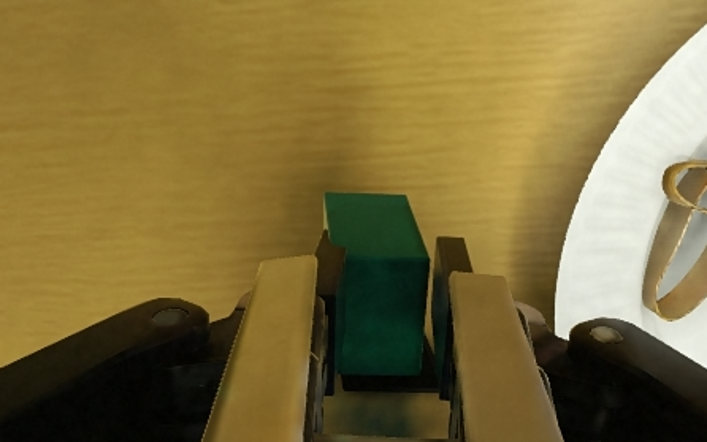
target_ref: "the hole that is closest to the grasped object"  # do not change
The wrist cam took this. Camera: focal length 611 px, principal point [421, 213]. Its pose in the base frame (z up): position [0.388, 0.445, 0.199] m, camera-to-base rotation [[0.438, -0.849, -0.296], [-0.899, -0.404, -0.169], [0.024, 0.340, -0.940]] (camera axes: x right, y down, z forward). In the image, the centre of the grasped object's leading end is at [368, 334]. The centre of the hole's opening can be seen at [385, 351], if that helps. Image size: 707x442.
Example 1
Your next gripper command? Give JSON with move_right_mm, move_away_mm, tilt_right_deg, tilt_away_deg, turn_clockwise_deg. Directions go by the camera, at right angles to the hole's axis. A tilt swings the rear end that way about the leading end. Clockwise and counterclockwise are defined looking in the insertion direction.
{"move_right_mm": 4.5, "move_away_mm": 0.5, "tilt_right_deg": 1, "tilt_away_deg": 10, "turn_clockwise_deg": 0}

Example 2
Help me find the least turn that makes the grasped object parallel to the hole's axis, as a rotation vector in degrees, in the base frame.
[-4, 9, 0]

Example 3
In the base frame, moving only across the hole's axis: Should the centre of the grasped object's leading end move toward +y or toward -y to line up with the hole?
-y

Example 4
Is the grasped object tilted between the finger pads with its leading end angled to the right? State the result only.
Yes

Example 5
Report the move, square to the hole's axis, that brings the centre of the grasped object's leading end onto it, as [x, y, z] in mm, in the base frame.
[1.8, -4.1, -0.7]

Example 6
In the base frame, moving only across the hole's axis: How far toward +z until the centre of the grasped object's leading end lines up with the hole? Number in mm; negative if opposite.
-0.7

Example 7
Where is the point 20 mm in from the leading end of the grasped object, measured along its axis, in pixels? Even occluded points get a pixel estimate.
[368, 272]

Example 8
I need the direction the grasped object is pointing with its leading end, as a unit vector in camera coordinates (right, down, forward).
[-0.04, 0.87, 0.49]

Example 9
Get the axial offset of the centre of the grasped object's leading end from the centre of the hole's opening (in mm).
5.4

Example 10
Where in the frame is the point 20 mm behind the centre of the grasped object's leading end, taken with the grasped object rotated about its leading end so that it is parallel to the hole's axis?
[370, 266]

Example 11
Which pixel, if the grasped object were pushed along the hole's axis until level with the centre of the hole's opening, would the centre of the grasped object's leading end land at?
[368, 352]
